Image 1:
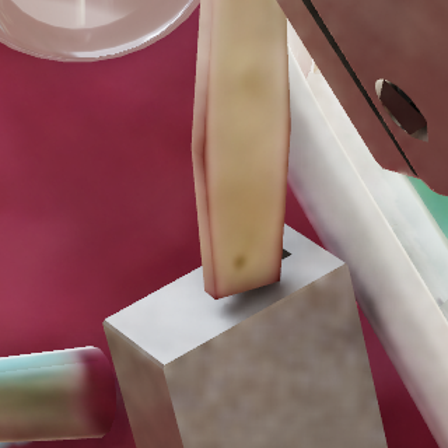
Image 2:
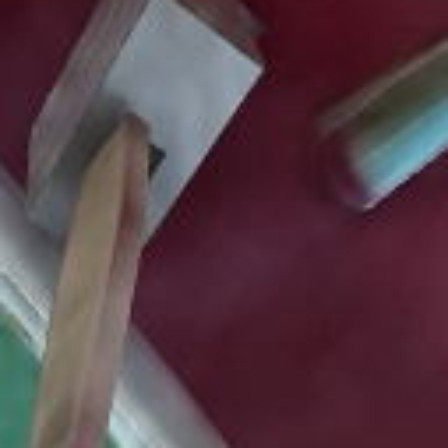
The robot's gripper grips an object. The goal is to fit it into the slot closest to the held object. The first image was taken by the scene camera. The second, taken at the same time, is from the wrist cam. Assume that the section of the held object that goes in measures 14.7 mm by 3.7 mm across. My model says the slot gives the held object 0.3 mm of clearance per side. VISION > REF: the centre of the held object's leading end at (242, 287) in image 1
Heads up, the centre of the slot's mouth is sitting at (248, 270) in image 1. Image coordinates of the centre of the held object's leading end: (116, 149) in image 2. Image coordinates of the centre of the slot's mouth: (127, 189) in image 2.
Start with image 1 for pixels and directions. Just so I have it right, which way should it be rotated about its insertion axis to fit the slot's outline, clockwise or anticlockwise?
Anticlockwise
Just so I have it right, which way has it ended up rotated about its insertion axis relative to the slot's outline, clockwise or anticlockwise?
Clockwise
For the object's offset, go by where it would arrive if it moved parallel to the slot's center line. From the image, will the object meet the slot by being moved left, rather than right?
No
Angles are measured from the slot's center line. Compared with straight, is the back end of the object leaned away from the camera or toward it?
Away from the camera
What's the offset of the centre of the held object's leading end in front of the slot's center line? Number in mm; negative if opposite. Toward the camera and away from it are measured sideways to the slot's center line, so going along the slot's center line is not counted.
+6.6
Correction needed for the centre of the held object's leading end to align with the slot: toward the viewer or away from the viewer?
away
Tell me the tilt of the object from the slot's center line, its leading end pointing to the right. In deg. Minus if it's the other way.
-13
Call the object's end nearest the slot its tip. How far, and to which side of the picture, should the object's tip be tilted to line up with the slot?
13° to the right
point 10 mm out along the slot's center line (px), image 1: (236, 221)
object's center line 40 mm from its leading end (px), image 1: (244, 65)
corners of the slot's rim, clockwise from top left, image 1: (203, 285), (277, 244), (292, 254), (217, 295)
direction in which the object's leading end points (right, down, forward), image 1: [0.00, 0.92, 0.40]
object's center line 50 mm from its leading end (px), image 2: (75, 381)
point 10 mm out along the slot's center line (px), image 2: (130, 216)
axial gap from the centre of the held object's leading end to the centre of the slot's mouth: 1.3 mm
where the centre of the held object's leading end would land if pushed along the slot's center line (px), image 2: (115, 145)
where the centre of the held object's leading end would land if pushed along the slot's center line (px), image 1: (243, 293)
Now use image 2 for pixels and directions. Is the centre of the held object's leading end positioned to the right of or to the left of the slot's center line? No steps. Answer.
left
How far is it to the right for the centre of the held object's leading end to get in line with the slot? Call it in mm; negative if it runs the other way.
+1.2
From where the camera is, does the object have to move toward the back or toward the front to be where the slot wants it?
back
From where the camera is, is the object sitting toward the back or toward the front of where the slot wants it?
front
